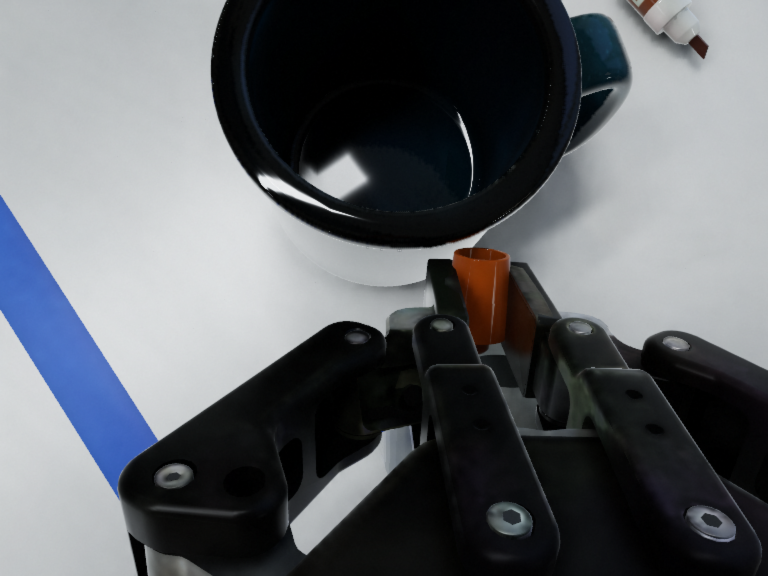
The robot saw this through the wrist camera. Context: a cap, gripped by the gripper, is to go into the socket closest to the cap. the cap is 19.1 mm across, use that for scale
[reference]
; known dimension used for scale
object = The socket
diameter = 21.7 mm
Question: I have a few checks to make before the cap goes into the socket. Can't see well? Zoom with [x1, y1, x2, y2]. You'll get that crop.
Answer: [340, 170, 590, 420]
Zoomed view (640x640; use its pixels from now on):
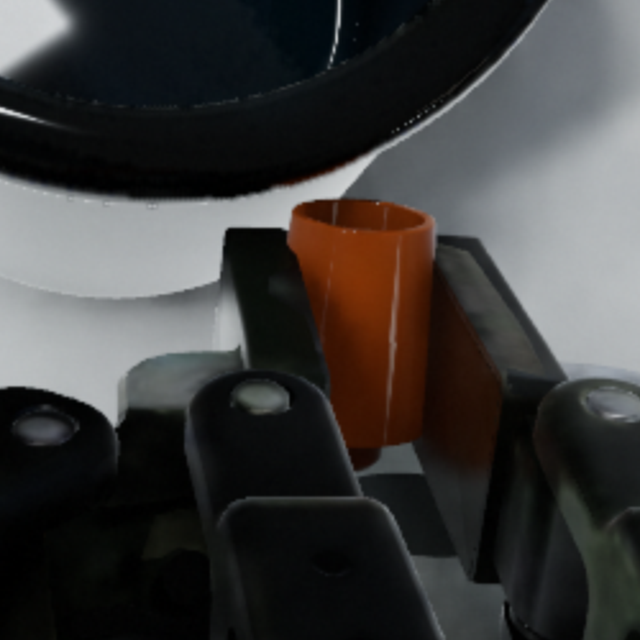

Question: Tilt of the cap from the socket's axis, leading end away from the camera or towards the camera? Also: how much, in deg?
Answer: towards, 1.2°

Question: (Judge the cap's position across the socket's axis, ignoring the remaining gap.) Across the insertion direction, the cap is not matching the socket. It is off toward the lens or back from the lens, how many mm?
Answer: Toward the lens, 2.8 mm.

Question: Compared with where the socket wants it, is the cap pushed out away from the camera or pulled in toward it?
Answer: Pulled in

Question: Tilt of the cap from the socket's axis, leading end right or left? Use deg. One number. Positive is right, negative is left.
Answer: -1.1
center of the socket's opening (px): (418,512)
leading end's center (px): (339,460)
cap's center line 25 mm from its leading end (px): (360,246)
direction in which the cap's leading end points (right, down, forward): [-0.05, 0.95, 0.30]
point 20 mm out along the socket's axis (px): (434,348)
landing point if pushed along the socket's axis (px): (334,514)
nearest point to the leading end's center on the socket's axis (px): (423,459)
